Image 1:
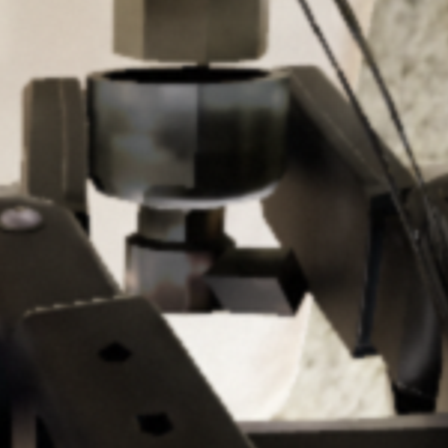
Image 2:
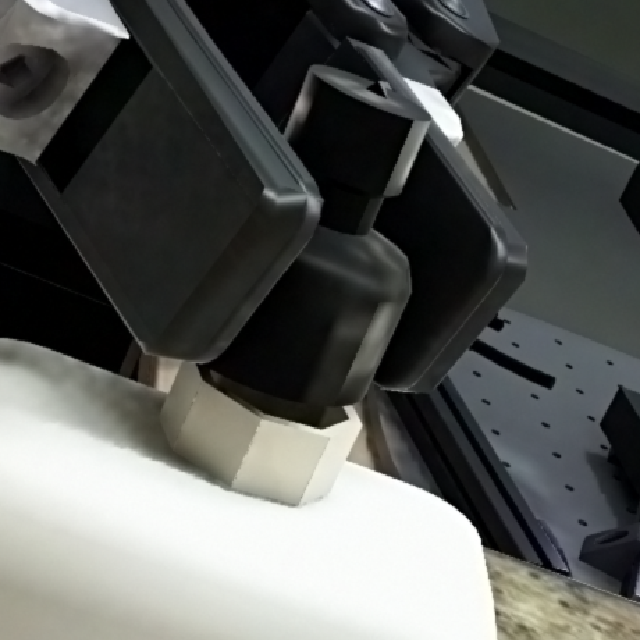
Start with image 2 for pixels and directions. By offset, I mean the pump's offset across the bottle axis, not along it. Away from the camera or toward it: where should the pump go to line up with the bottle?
Toward it
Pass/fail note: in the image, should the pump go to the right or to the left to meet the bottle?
To the right
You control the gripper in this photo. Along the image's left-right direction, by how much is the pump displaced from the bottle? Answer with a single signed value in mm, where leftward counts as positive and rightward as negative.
+3 mm
